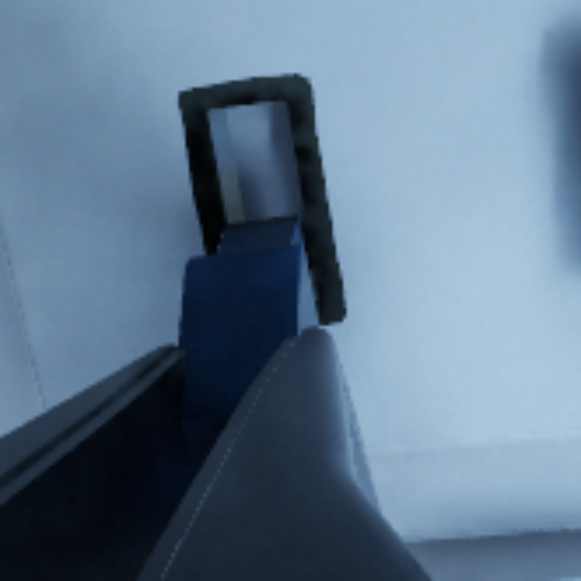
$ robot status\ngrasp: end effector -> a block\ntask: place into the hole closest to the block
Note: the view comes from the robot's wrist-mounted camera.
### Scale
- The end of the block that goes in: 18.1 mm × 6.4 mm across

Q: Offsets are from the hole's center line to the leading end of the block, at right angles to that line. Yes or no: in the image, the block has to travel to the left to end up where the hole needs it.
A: Yes

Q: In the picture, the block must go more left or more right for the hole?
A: More left

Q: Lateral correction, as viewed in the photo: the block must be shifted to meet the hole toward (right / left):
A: Left

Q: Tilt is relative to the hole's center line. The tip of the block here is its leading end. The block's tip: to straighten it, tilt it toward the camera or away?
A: Away, by 4°.

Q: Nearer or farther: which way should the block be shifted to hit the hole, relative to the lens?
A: Nearer
